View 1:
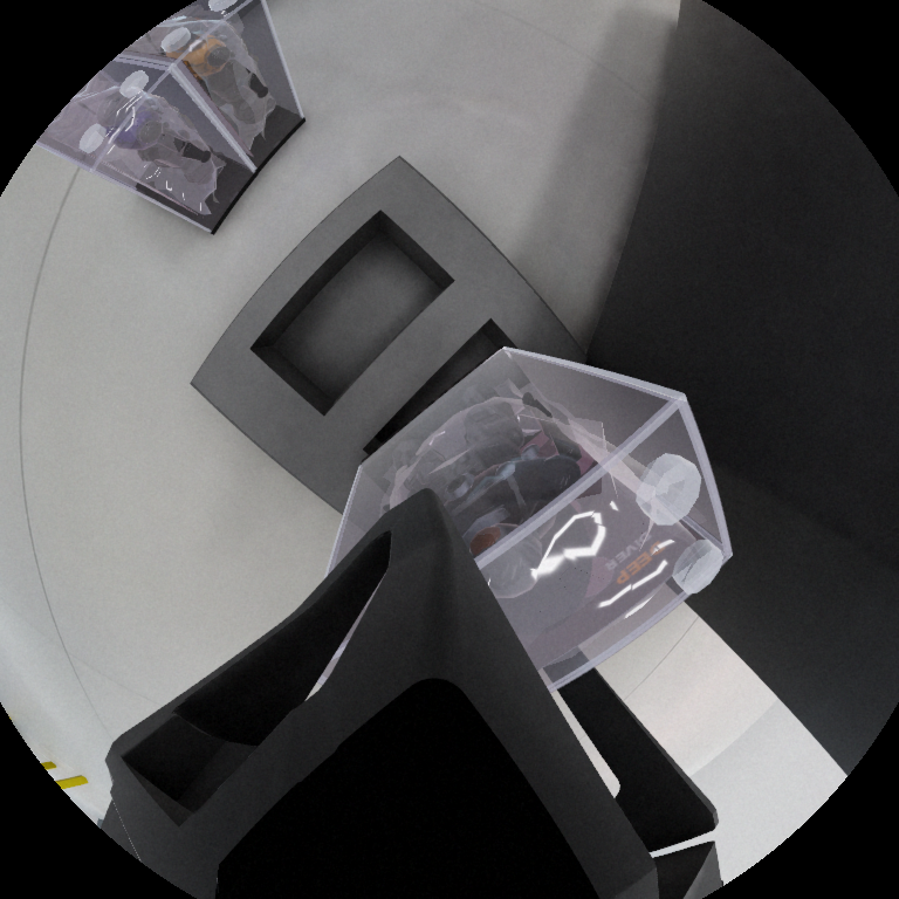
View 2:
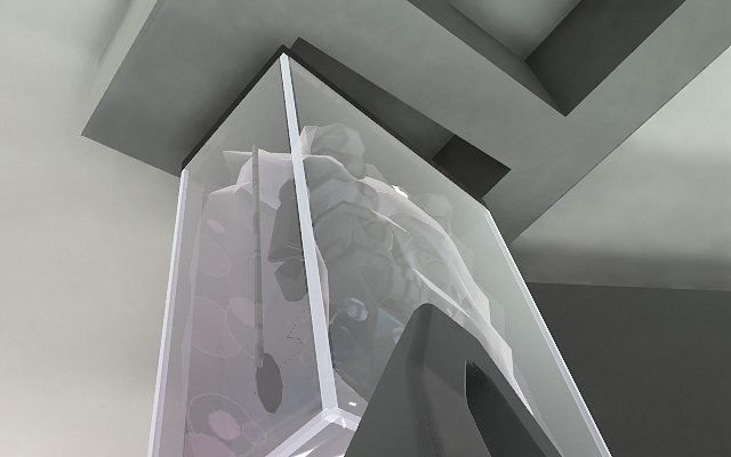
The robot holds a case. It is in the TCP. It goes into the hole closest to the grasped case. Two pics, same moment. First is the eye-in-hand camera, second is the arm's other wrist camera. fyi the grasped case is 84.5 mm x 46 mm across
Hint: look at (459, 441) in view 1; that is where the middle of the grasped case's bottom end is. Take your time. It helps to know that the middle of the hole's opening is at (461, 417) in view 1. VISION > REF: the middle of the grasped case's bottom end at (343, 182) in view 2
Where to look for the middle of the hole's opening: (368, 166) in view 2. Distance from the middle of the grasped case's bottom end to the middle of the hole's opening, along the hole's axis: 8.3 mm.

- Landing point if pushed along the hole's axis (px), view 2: (339, 166)
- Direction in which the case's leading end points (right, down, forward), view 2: [-0.15, -0.62, 0.77]
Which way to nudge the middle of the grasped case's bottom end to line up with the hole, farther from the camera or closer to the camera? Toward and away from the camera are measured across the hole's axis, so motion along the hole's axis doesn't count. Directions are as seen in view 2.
Farther
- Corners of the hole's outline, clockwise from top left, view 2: (298, 36), (511, 169), (418, 259), (207, 163)
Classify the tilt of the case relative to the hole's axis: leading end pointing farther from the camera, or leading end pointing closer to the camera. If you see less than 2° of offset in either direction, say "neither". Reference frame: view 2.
Farther
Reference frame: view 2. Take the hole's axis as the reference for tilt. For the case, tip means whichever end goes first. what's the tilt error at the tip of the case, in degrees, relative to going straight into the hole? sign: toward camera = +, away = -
-4°
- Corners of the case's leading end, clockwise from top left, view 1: (360, 461), (501, 345), (555, 421), (423, 524)
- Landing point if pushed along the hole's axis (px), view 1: (456, 436)
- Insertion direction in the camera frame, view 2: [-0.18, -0.67, 0.72]
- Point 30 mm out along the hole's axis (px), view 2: (386, 229)
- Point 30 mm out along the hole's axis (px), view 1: (476, 434)
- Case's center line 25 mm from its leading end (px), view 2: (354, 233)
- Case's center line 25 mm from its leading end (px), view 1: (468, 460)
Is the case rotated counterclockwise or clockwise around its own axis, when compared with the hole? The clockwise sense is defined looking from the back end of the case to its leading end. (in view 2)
Clockwise
